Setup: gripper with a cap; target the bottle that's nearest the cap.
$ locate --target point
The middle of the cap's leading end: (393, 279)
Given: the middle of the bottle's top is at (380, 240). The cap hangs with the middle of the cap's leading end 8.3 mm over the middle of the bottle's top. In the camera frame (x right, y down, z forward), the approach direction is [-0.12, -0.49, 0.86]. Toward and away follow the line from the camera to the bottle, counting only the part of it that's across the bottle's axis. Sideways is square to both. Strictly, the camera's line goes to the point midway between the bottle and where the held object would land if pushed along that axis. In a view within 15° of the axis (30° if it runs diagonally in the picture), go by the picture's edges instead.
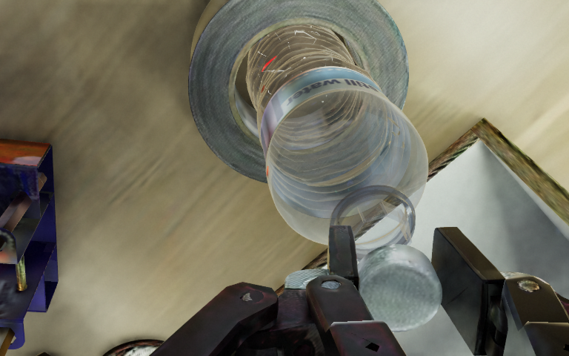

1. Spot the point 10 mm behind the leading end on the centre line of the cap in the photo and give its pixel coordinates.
(399, 299)
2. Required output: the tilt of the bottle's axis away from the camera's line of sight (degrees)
40°
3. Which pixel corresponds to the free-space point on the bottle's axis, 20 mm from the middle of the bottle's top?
(399, 282)
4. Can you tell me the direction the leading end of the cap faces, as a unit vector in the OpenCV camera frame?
[0.00, -0.44, 0.90]
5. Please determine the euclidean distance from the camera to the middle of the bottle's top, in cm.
17.2 cm
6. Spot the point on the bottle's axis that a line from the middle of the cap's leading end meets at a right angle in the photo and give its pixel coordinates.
(387, 257)
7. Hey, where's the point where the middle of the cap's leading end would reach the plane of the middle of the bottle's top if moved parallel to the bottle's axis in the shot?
(386, 262)
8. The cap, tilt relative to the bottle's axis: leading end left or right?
right
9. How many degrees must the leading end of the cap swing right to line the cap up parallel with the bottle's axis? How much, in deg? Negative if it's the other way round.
-4
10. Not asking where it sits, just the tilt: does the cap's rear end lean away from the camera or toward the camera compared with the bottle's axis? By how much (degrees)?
toward, 6°
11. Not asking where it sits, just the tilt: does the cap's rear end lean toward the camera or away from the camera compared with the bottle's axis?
toward
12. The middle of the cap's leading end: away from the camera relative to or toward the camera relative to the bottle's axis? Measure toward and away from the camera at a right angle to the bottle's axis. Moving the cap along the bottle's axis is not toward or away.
away
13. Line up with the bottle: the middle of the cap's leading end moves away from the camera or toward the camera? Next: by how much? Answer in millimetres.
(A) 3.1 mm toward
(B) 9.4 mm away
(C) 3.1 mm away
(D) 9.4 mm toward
D
